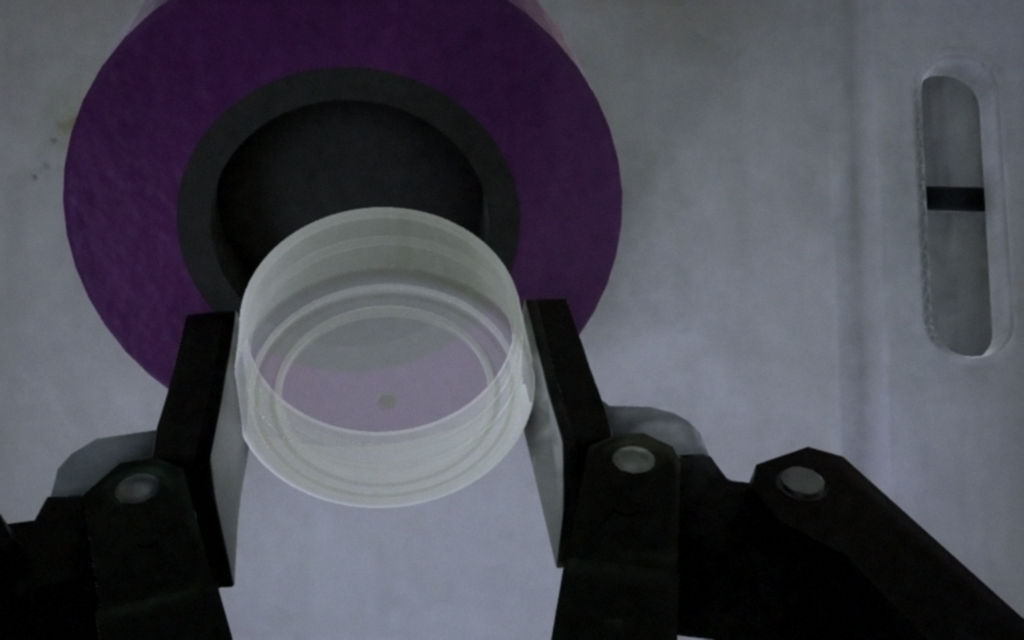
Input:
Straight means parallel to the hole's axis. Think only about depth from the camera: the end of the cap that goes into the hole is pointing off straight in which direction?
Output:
Toward the camera
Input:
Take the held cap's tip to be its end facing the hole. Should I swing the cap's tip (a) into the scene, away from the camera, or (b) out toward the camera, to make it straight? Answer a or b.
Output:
a
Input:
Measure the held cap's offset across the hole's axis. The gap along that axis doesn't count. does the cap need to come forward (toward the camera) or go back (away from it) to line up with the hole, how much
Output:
forward, 4 mm
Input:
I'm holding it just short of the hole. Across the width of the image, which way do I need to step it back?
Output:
To the left.
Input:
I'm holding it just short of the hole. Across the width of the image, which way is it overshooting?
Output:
To the right.
